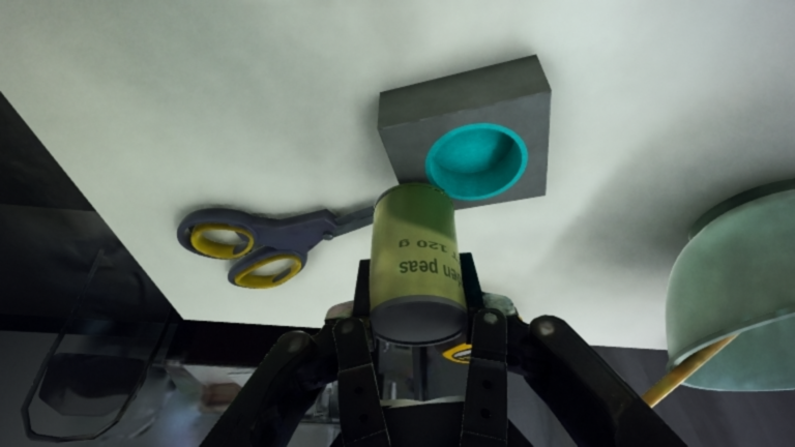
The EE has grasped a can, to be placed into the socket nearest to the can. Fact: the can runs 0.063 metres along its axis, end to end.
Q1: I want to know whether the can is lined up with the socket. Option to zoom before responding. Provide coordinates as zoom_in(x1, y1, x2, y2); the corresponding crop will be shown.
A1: zoom_in(290, 120, 590, 420)
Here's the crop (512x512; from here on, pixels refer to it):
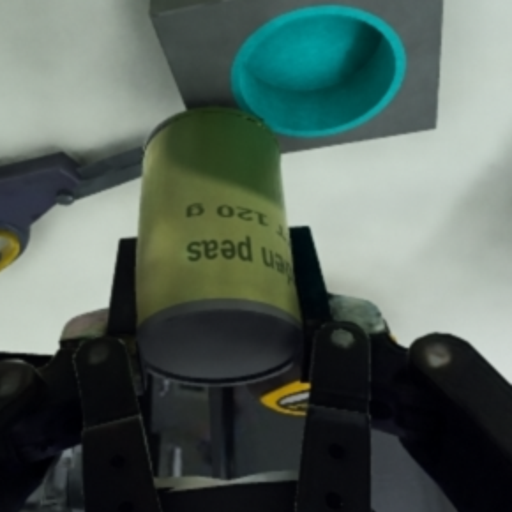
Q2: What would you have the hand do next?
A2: Swing the can's tail end 2.3° away from the camera, pivoting on its leading end. Shift the can 32 mm right and 22 mm toward the camera. Then guide it straight in.
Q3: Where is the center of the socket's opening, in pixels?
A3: (316, 78)
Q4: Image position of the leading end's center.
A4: (211, 158)
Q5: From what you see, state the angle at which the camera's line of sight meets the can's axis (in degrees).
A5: 48.4°
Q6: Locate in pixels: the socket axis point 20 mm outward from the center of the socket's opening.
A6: (324, 132)
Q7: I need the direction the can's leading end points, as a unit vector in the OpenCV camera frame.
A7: [-0.01, -0.77, 0.64]
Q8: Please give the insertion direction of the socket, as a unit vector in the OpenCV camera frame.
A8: [0.01, -0.79, 0.61]
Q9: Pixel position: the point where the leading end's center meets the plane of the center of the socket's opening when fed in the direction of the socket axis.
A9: (211, 139)
